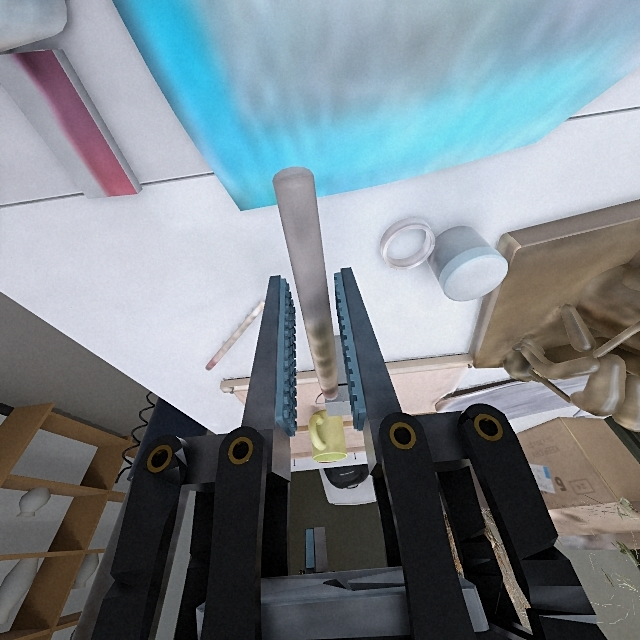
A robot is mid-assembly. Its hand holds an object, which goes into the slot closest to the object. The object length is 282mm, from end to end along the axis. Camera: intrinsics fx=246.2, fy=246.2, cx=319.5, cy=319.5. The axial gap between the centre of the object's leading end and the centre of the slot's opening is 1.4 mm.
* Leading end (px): (330, 402)
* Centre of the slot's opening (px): (345, 384)
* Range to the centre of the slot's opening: 33.6 cm
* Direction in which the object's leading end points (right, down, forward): [0.08, 0.50, 0.86]
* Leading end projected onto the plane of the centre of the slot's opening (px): (330, 403)

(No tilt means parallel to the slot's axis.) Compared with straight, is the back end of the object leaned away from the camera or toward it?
Toward the camera

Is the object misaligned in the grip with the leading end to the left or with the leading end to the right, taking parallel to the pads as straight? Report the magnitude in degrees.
0.0°

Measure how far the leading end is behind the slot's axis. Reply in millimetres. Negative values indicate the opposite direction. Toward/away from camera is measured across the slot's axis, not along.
-23.5

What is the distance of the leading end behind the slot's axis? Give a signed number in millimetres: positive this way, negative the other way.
-23.5

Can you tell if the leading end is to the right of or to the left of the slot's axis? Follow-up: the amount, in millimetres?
21.2 mm left

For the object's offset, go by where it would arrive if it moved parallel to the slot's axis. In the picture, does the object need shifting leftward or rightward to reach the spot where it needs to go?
It needs shifting rightward.
